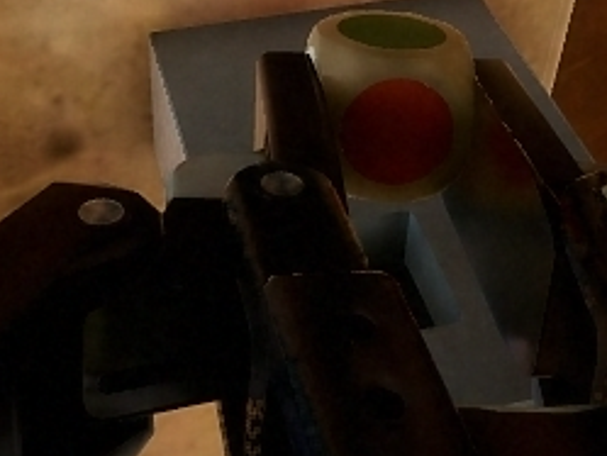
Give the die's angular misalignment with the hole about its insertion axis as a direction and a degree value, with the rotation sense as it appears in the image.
clockwise 11.3 deg
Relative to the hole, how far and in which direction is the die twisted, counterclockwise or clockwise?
It's twisted 11.3° clockwise.
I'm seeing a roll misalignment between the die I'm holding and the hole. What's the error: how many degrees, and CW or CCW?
11.3° CW
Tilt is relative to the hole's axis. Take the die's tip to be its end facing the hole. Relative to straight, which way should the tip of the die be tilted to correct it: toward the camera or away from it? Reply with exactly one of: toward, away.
away
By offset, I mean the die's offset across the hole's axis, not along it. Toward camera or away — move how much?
5 mm away from the camera.
